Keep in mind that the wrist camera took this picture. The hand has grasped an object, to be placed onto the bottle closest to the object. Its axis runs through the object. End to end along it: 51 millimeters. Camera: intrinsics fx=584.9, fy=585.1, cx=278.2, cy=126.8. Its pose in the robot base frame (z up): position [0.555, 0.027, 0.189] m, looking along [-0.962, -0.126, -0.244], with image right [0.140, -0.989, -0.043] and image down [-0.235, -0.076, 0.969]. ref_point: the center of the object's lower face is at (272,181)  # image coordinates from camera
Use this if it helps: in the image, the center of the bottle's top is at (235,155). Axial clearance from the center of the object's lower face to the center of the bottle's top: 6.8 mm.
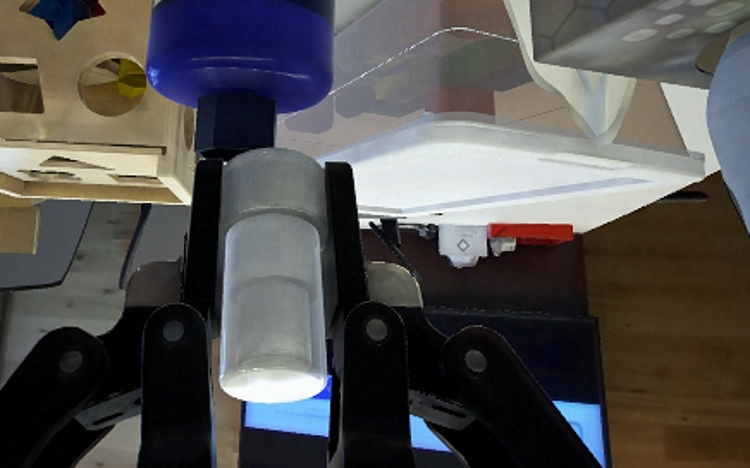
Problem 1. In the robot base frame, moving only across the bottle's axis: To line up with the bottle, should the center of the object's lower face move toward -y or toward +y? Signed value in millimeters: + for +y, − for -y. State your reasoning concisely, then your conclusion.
Move to the right ≈ -10.0 mm, along [0.09, -1.00, 0.00]
Move further from the camera ≈ 2.8 mm, along [-1.00, -0.09, 0.00]
y: -10.0 × -1.0 + 2.8 × -0.09 = 9.7 mm
Answer: 9.7

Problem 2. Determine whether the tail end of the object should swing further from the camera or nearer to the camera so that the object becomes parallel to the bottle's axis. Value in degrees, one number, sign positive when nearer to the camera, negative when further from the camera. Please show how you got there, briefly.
If it were straight, the object would be seen about 81° from end-on
It's seen about 53° from end-on
Its tail end leans 81 - 53 = 28° nearer to the camera, so its leading end points further from the camera
Answer: -28

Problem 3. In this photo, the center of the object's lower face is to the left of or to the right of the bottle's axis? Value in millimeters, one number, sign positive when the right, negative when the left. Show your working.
Leading end at (272,181), bottle at (235,155)
Gap along the axis ≈ 6.8 mm
Pushed straight on, it lands at (273,155)
Its miss has a component of 38.1 px to the right
Scale that way ≈ 3.81 px/mm
Offset = 38.1 / 3.81 = 10.0 mm
Answer: 10.0

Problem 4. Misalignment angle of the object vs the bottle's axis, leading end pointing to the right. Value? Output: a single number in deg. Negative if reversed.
-2

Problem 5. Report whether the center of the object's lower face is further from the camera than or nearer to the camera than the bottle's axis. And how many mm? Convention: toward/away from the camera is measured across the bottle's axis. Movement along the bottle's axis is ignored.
Unclear from this view: somewhere between 8.0 mm nearer and 3.0 mm further. I'd look again from closer, or from another side.

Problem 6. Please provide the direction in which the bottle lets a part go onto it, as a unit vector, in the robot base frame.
[0.00, 0.00, -1.00]

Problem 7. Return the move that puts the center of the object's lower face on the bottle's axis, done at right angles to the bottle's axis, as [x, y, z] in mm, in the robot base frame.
[-3.6, 9.7, 0.0]
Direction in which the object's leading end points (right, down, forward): [-0.01, -0.74, 0.67]
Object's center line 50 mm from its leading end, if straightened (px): (262,390)
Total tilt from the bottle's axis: 28 degrees
